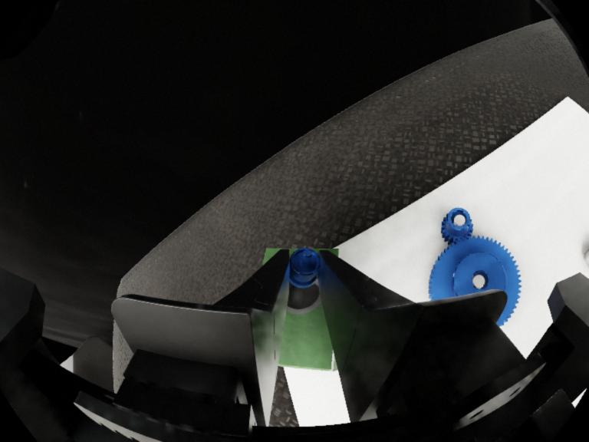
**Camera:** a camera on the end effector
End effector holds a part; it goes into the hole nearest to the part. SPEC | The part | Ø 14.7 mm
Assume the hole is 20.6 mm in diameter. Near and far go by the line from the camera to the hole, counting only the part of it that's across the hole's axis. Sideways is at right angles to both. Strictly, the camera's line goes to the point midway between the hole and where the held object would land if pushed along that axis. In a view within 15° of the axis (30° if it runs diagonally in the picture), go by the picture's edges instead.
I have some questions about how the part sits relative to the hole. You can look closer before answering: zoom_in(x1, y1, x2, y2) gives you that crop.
zoom_in(250, 240, 360, 350)
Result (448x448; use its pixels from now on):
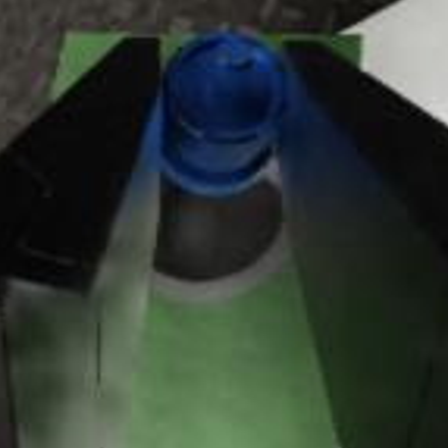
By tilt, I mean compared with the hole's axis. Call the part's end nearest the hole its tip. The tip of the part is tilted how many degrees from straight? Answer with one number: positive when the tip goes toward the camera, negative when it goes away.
-7.6°
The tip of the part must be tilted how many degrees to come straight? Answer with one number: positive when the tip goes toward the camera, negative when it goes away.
+7.6°
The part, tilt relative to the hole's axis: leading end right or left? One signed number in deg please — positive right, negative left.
-13.5
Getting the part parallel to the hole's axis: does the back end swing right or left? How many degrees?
Left, 13.5°
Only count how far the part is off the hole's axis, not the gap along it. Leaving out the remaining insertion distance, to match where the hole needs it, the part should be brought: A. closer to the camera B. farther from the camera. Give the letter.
A
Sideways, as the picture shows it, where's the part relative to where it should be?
Too far right
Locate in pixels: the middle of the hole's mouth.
(203,201)
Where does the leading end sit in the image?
(212,139)
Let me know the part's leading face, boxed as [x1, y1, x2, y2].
[151, 85, 273, 197]
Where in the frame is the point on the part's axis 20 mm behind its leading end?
(232,63)
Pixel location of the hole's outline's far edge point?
(173,134)
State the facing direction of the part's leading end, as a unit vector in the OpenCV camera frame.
[-0.07, 0.59, 0.81]
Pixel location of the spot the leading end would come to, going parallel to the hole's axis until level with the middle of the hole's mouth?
(220,158)
